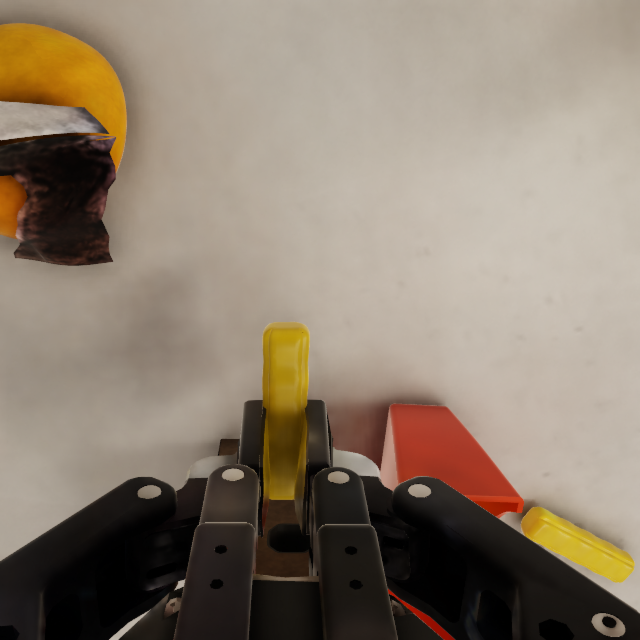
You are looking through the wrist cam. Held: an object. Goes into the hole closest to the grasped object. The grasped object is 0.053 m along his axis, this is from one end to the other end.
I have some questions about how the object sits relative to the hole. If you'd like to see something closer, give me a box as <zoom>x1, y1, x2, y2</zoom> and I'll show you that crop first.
<zoom>170, 330, 470, 630</zoom>
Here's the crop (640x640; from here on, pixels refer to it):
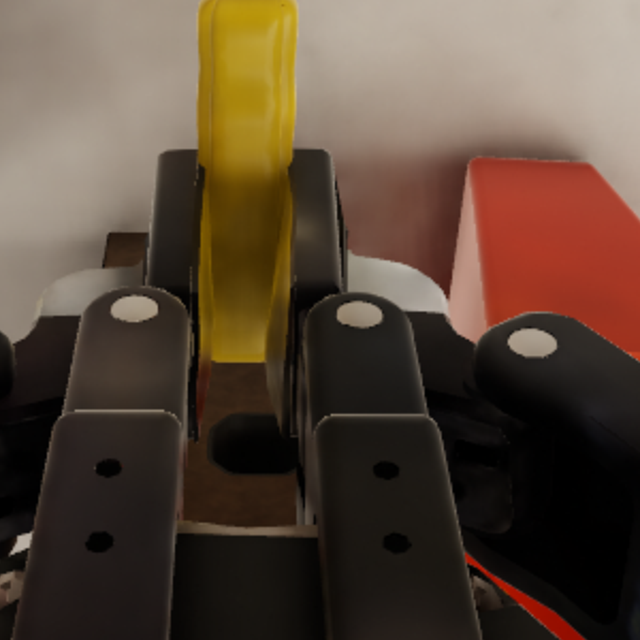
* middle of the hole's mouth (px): [259, 443]
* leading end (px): [240, 348]
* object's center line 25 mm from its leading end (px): [243, 185]
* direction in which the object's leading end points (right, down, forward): [-0.03, 0.96, 0.28]
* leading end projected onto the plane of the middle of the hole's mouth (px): [237, 441]

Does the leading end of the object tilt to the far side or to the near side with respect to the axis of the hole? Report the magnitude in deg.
near side, 6°

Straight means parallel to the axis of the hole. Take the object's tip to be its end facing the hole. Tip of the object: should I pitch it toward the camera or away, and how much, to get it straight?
Away, 6°

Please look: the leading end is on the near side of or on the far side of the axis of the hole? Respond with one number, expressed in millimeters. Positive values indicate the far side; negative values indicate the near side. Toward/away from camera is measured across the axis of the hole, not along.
0.3
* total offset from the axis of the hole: 3.2 mm
